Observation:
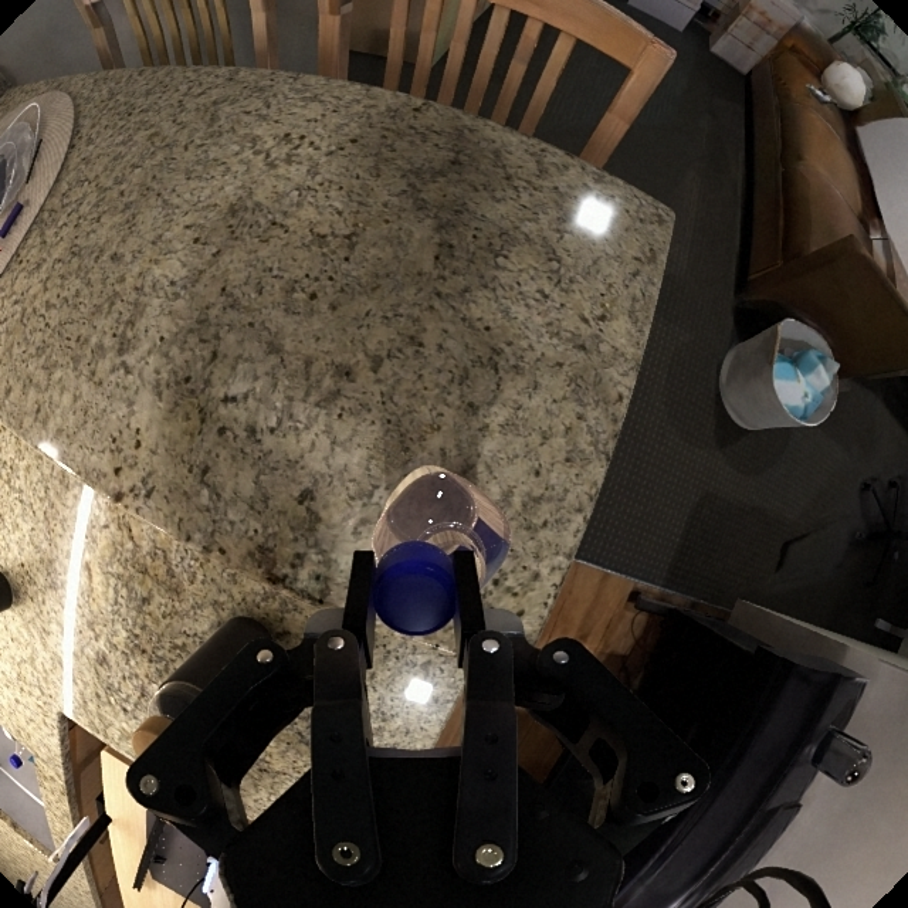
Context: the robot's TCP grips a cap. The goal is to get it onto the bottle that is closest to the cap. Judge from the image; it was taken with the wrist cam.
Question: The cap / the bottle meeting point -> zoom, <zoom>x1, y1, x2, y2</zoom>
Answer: <zoom>270, 440, 520, 690</zoom>
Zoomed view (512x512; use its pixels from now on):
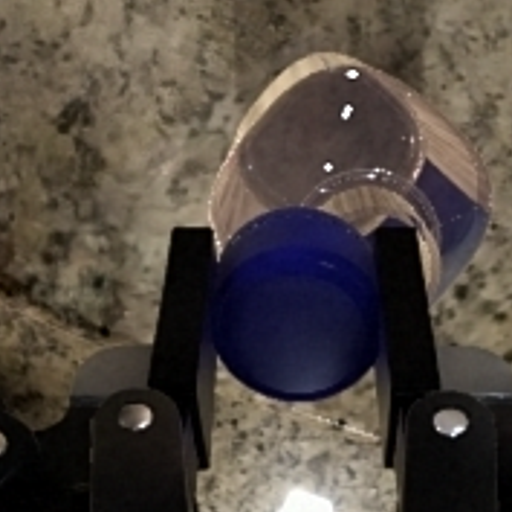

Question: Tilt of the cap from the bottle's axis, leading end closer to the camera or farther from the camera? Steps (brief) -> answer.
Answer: If it were straight, the cap would be seen about 17° from end-on
It's seen about 25° from end-on
Its rear end leans 25 - 17 = 8° farther from the camera, so its leading end points closer to the camera
Final answer: closer

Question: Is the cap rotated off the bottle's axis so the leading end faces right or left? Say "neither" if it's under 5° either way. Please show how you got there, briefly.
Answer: Leading end at [298, 283]
10 mm back along its center line: [298, 308]
If it were straight, that would be at [299, 301]
The difference has a component of 2.8 px left
At about 5.88 px/mm, that's 2.8 / 5.88 = 0.5 mm
Its rear end leans asin(0.5 / 10) = 3° that way, so its leading end points right
Final answer: neither

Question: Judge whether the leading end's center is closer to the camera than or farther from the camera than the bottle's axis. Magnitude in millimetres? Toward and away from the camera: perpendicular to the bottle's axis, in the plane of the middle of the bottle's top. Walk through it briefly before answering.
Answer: Leading end at [298, 283], bottle at [375, 270]
Gap along the axis ≈ 8.1 mm
Pushed straight on, it lands at [297, 271]
Its miss has a component of 15.2 px closer to the camera
Scale that way ≈ 5.02 px/mm
Offset = 15.2 / 5.02 = 3.0 mm
Final answer: closer, 3.0 mm

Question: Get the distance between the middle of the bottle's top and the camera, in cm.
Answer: 16.7 cm

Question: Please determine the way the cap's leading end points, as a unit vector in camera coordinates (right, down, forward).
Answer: [-0.08, -0.14, 0.99]

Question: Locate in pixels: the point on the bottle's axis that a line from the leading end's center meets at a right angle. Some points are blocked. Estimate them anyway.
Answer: [380, 282]

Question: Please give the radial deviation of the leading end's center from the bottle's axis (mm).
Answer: 14.9 mm
